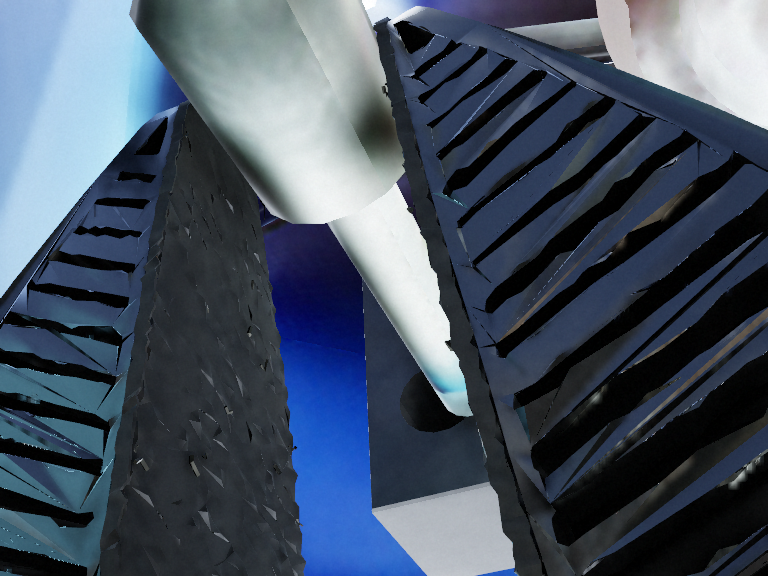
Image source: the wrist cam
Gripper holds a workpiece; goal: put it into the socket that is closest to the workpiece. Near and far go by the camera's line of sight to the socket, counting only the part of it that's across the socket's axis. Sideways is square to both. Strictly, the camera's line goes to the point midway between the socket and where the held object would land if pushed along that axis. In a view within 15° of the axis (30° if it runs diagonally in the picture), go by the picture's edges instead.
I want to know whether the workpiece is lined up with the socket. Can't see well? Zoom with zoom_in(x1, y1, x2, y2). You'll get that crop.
zoom_in(390, 210, 660, 480)
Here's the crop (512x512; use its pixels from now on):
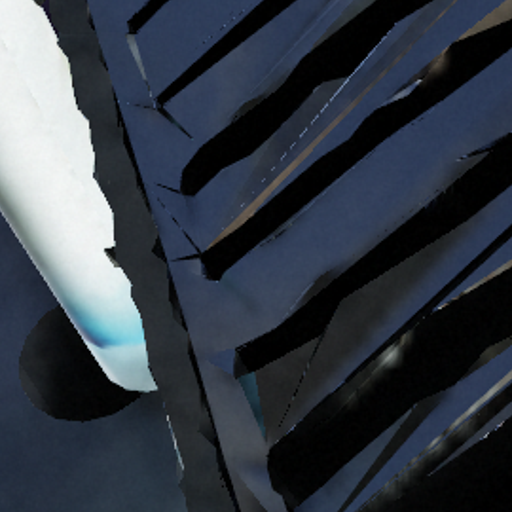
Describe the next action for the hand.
Tilt the workpiece's back end 5° away from the viewer, pivoting on its leading end. Move the workpiece 4.8 mm to the left and 3.9 mm away from the viewer. Then push it straight in.
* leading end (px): (148, 342)
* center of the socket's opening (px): (90, 354)
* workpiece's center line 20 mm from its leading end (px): (75, 215)
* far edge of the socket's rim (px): (62, 301)
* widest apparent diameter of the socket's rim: 152 px
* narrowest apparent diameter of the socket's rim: 121 px
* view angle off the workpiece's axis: 32°
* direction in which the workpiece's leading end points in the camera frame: [0.35, 0.57, 0.74]
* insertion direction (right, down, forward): [0.36, 0.63, 0.69]
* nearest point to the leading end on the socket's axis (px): (80, 337)
